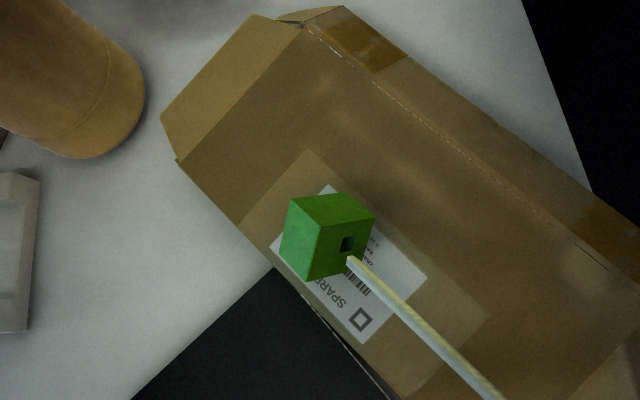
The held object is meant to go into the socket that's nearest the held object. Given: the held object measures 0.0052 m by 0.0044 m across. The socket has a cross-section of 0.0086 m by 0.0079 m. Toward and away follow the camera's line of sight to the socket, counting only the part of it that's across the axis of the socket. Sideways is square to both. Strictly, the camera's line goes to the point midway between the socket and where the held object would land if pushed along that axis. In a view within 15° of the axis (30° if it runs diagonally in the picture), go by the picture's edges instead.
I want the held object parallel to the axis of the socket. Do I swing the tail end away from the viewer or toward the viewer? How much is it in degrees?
Away, 6.5°
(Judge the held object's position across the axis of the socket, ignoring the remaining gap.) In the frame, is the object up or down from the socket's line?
It's down from the line in the frame.
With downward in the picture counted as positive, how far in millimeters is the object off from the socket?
+4.7 mm
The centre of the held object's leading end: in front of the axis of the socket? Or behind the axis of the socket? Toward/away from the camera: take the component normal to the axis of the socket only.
In front
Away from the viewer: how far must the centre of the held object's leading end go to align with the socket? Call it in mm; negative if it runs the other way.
2.1
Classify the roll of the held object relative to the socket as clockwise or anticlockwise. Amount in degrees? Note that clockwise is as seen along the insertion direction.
Hard to tell from this view: probably between 5.0° clockwise and 31.0° anticlockwise. I'd look again from closer, or from another side.
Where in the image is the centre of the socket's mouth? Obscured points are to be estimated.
(347, 244)
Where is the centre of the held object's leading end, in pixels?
(349, 259)
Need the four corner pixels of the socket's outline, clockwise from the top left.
(343, 237), (356, 235), (351, 250), (338, 253)
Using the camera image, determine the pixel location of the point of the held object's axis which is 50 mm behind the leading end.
(423, 330)
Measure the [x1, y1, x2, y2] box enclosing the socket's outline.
[338, 235, 356, 253]
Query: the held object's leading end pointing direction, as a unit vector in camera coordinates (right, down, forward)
[-0.50, -0.43, 0.75]
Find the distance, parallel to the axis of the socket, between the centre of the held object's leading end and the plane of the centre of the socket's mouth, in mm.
8.1 mm
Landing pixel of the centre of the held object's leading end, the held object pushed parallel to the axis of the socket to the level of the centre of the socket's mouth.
(338, 249)
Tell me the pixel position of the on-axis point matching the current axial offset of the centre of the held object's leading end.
(358, 253)
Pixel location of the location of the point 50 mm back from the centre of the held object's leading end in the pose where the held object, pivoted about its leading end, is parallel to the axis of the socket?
(428, 334)
